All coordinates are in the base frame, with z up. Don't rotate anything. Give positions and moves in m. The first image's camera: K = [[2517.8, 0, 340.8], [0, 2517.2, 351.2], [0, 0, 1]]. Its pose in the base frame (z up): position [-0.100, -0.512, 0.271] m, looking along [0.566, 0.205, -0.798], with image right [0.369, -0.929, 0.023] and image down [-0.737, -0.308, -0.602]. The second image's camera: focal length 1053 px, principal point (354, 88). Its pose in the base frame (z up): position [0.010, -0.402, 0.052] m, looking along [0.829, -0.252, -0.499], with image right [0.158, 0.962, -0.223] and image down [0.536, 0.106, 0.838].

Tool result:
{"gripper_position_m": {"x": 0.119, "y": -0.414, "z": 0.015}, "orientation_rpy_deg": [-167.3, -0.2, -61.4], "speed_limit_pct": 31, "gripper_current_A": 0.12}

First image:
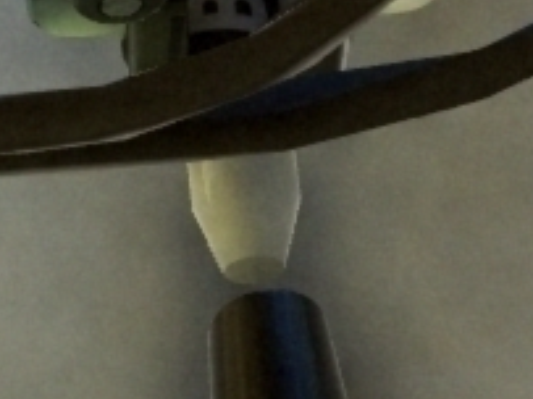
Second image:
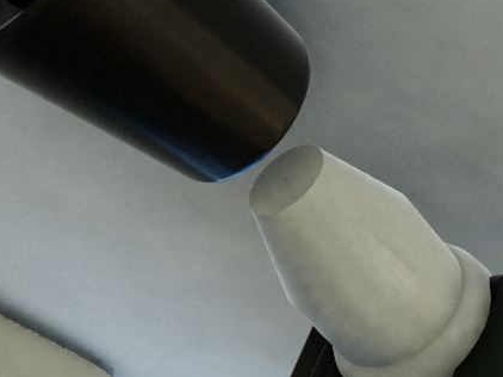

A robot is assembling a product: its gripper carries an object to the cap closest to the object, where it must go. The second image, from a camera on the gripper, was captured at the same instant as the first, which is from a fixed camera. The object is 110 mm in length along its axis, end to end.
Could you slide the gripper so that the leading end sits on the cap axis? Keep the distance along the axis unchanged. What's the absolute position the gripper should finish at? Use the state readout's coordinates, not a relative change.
{"x": 0.119, "y": -0.415, "z": 0.011}
